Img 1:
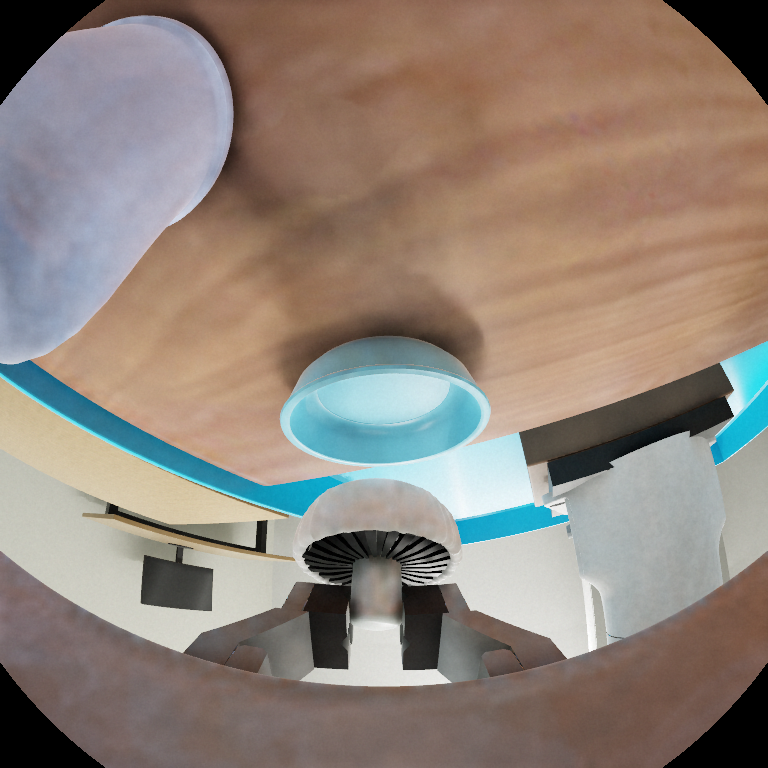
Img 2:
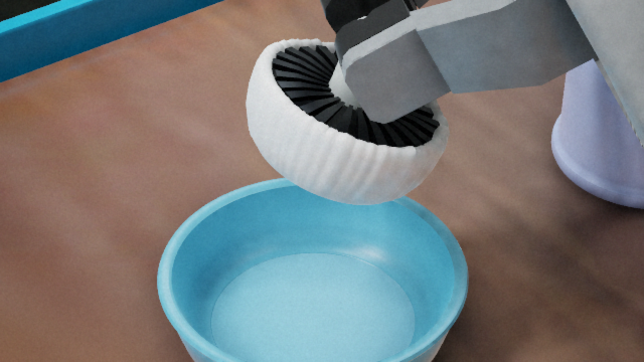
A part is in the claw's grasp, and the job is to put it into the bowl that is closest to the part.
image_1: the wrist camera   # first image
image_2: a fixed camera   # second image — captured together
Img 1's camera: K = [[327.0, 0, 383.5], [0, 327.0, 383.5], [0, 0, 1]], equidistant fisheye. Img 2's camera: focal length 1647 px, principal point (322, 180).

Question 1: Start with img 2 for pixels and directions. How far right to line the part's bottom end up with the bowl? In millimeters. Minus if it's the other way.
-3.0

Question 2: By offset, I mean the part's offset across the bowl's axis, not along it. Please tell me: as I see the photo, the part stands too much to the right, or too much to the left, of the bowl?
Too much to the right

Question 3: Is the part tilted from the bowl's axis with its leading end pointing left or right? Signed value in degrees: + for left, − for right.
+21.4

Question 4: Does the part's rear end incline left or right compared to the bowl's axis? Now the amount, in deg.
right, 21.4 deg

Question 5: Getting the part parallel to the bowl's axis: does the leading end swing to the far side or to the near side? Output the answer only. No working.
far side

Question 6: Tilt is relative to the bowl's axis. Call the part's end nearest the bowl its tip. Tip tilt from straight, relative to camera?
6.8° toward the camera.

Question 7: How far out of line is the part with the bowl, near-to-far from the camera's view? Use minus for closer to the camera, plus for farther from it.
+4.3 mm

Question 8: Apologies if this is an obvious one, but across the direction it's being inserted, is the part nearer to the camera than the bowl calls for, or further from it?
further

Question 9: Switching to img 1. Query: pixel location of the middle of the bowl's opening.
(386, 431)

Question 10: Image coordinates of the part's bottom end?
(378, 511)

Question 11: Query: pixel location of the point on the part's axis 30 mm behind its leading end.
(376, 606)

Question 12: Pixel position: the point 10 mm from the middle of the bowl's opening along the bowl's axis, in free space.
(387, 458)

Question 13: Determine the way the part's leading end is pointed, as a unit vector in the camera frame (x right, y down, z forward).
[0.01, -0.55, 0.83]

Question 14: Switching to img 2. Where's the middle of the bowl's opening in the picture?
(312, 270)

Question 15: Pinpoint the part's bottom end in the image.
(325, 161)

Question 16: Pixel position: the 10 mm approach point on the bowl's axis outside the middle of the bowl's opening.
(312, 237)

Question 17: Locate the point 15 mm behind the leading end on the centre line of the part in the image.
(350, 107)

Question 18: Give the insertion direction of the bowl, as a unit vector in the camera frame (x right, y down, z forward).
[0.00, 0.79, 0.62]

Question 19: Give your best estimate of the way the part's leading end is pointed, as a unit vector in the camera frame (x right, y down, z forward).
[-0.36, 0.80, 0.48]

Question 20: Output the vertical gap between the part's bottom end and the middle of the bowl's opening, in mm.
28.8 mm

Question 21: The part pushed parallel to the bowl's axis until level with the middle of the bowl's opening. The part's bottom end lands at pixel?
(325, 257)

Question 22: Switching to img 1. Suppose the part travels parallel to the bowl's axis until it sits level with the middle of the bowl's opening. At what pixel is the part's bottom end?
(375, 427)
